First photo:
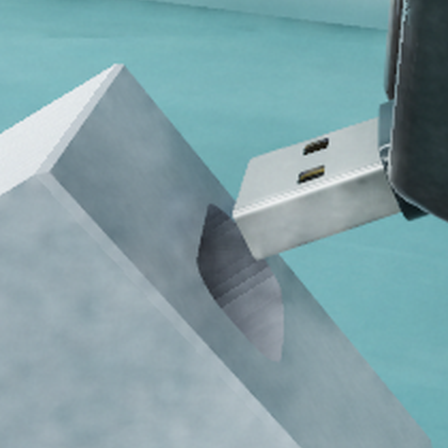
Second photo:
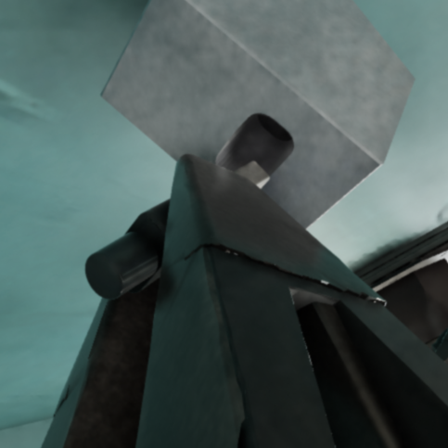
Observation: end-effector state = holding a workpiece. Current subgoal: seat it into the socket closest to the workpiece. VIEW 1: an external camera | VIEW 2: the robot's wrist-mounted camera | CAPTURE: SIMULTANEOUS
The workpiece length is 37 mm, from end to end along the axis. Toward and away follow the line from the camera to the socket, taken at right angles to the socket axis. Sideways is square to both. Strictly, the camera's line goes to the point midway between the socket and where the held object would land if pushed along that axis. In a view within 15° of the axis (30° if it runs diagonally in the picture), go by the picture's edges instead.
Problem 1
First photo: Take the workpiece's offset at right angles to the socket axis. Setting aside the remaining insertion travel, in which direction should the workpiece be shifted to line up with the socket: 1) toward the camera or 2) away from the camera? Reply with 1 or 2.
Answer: 1
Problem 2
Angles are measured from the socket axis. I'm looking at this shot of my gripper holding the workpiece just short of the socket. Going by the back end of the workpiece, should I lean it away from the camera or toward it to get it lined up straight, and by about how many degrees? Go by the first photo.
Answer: Away from the camera, 2°
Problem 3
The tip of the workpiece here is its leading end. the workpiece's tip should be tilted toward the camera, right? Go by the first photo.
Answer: yes
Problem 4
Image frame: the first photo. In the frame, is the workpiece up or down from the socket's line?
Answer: It's up from the line in the frame.
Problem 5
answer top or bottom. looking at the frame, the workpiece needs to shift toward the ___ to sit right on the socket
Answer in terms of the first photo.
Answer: bottom
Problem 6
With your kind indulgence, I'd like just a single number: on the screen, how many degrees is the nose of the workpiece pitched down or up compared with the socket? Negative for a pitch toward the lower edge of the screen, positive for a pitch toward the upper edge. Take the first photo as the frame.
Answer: +14°
